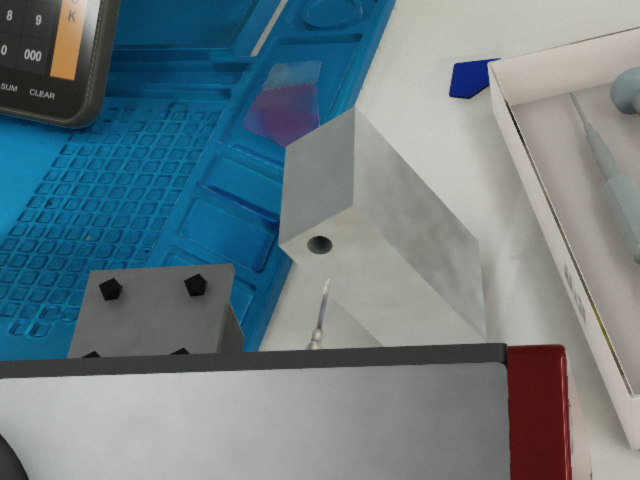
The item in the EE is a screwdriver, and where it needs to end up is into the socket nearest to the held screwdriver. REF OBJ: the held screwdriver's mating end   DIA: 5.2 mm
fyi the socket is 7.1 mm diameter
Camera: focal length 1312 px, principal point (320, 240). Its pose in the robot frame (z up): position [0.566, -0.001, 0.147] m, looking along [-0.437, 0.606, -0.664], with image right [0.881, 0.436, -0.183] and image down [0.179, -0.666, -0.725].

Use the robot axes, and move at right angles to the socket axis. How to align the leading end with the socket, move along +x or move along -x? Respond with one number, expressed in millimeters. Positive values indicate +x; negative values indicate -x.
-2

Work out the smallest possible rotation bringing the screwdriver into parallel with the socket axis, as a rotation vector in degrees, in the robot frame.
[1, 1, 6]

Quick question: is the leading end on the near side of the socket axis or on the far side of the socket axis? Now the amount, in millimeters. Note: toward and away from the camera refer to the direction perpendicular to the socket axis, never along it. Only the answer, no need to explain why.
3 mm to the far side

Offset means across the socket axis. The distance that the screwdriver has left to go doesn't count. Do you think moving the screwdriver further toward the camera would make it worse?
No

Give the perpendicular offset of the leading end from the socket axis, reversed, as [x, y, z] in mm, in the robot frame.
[-1.9, -0.9, 3.7]

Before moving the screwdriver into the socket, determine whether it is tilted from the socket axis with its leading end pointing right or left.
Right

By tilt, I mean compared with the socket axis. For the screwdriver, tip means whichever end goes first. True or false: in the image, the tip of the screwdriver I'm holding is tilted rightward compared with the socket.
True

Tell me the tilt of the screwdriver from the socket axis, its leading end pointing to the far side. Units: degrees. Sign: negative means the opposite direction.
0

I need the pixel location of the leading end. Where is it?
(328, 279)

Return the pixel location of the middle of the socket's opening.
(319, 245)

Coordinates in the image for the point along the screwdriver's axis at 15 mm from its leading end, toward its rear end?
(321, 317)

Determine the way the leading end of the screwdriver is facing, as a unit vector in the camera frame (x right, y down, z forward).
[0.14, -0.67, 0.73]

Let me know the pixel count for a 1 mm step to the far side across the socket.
2.6

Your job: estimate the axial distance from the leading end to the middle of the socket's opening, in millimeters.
10

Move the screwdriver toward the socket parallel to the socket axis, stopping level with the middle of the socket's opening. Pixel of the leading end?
(329, 253)

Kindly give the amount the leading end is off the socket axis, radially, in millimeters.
4
